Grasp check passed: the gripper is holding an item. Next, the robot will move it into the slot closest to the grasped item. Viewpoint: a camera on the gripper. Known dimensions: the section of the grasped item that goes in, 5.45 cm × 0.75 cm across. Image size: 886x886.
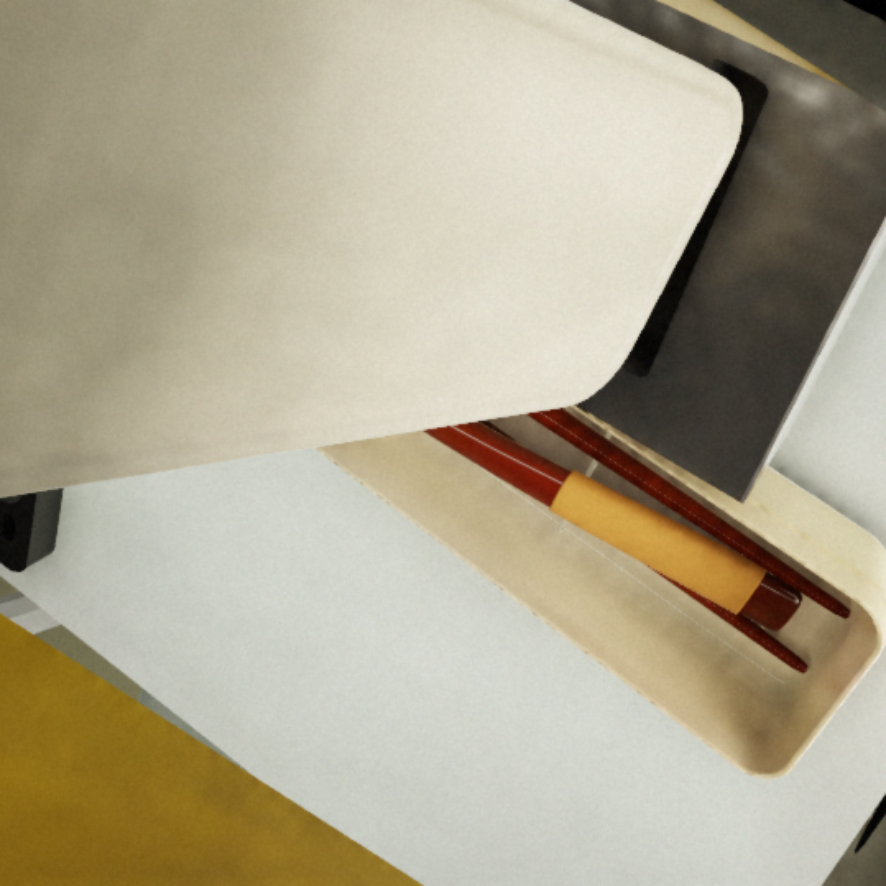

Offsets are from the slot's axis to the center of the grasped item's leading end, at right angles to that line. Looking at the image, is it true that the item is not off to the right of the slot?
No

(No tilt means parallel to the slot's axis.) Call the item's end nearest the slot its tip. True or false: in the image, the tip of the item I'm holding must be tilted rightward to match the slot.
False

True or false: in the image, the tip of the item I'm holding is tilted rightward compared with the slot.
True

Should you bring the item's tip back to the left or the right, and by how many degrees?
The left, 7°

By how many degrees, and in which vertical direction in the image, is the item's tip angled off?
17° down
